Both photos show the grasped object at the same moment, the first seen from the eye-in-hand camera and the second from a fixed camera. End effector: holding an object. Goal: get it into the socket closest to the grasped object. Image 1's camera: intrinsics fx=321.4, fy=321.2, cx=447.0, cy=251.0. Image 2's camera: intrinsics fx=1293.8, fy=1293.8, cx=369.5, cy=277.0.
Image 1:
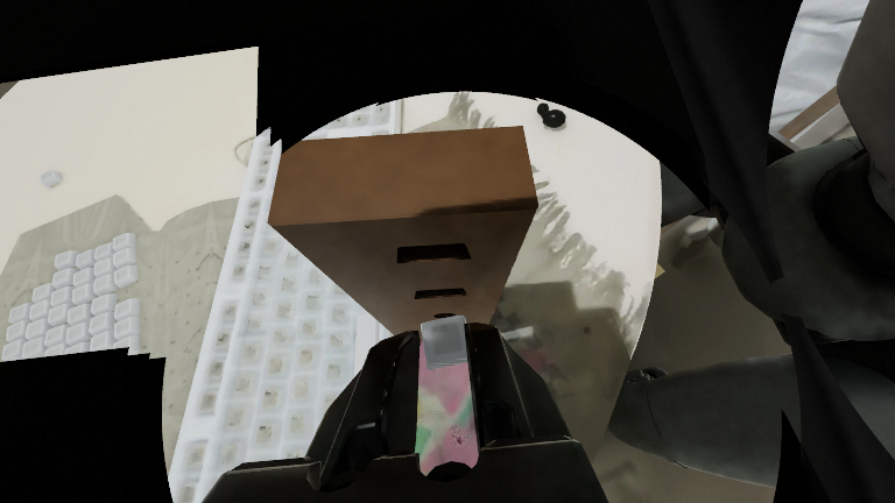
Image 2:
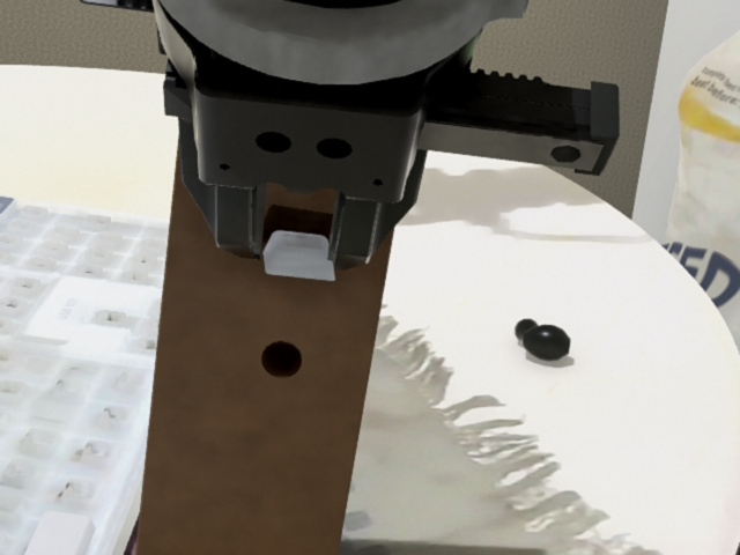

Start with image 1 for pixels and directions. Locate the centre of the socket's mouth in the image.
(440, 293)
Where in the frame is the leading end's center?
(441, 316)
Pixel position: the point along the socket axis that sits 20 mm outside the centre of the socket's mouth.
(443, 351)
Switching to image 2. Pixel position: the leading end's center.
(297, 243)
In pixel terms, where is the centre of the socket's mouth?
(300, 229)
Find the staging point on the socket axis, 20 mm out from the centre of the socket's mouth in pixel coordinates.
(293, 258)
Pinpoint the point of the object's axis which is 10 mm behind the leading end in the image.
(300, 256)
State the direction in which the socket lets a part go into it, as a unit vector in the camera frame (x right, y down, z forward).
[0.03, -0.37, 0.93]
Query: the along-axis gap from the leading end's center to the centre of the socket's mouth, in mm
8.3
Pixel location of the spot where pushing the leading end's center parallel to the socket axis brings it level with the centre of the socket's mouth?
(300, 231)
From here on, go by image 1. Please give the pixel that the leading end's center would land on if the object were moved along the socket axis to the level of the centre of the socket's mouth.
(440, 294)
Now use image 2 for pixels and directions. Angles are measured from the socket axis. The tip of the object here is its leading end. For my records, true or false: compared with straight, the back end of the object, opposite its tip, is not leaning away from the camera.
True
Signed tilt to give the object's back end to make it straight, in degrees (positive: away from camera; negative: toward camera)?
+4°
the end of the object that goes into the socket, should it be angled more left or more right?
right
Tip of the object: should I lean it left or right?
Right.
